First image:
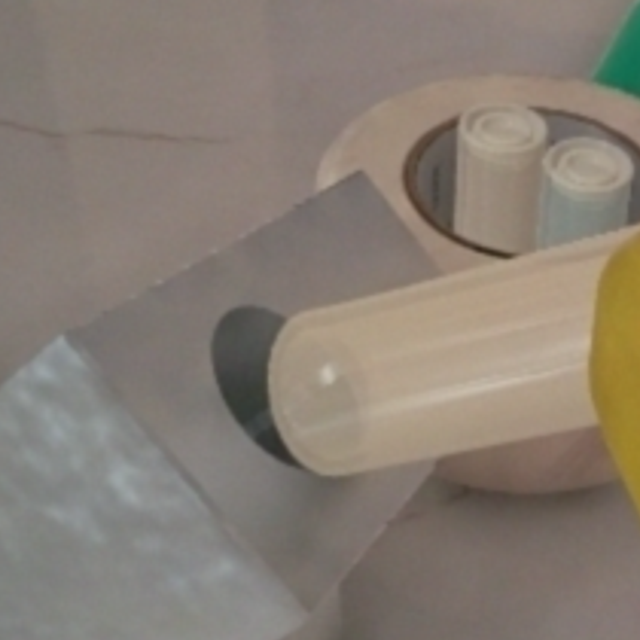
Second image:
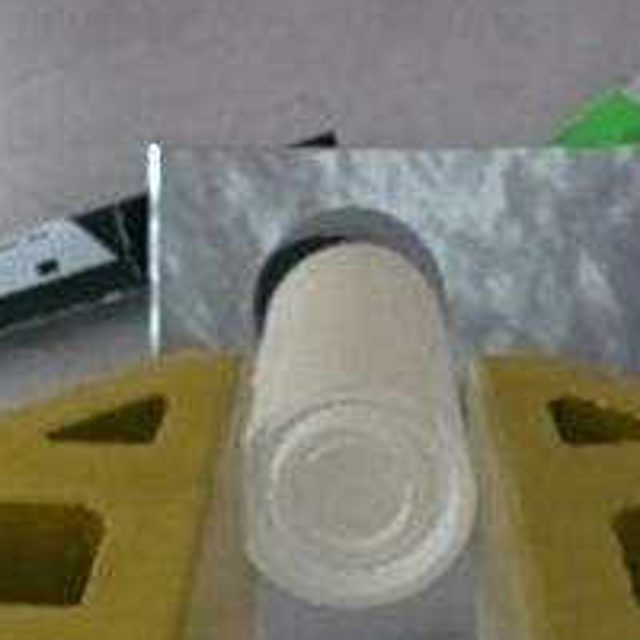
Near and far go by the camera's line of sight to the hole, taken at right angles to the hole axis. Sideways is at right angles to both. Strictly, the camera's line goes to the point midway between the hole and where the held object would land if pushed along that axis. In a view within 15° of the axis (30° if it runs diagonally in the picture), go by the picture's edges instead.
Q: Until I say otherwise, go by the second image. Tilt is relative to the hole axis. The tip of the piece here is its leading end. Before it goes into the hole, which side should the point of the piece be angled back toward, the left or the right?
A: It should be angled back toward the left.

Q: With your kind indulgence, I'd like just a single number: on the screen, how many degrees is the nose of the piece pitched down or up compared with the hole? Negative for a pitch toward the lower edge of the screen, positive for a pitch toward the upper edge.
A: +18°

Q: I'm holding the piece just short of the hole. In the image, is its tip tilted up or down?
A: Up

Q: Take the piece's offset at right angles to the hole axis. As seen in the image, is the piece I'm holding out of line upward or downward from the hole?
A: downward

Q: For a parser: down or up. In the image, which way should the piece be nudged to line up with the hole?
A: up
